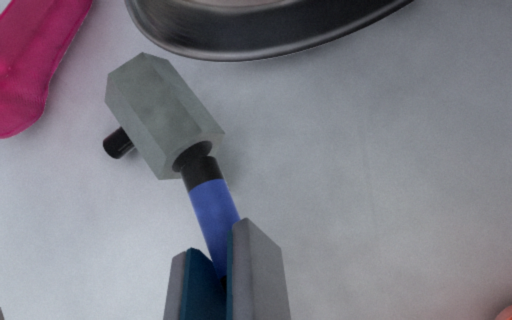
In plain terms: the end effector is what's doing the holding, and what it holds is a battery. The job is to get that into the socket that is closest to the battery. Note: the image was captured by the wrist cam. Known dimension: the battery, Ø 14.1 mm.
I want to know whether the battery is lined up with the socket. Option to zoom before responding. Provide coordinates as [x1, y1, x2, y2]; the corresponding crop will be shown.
[120, 90, 290, 260]
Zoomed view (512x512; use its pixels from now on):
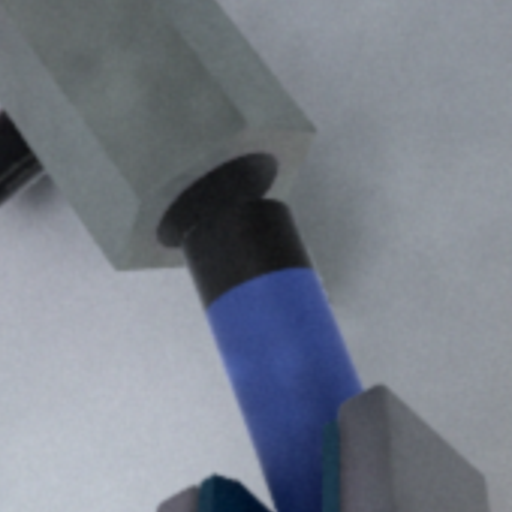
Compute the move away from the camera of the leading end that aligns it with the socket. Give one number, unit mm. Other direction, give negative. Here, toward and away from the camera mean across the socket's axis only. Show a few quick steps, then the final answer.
Leading end at (231, 217), socket at (218, 201)
Gap along the axis ≈ 3.8 mm
Pushed straight in, it lands at (213, 193)
Its miss has a component of 9.2 px nearer to the camera
Scale that way ≈ 3.26 px/mm
Offset = 9.2 / 3.26 = 2.8 mm
=> 2.8
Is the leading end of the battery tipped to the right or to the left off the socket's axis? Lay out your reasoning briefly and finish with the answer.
Leading end at (231, 217)
20 mm back along its center line: (289, 367)
If it were straight, that would be at (326, 346)
The difference has a component of 42.1 px to the left
At about 8.73 px/mm, that's 42.1 / 8.73 = 4.8 mm
Its back end leans asin(4.8 / 20) = 14° that way, so its leading end points to the right
=> right
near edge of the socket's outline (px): (200, 177)
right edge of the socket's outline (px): (277, 159)
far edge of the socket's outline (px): (234, 223)
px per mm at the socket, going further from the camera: 3.2
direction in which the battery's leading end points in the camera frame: [-0.38, -0.86, 0.33]
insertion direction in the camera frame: [-0.59, -0.75, 0.31]
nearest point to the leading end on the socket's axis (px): (235, 224)
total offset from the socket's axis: 2.8 mm
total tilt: 14 degrees
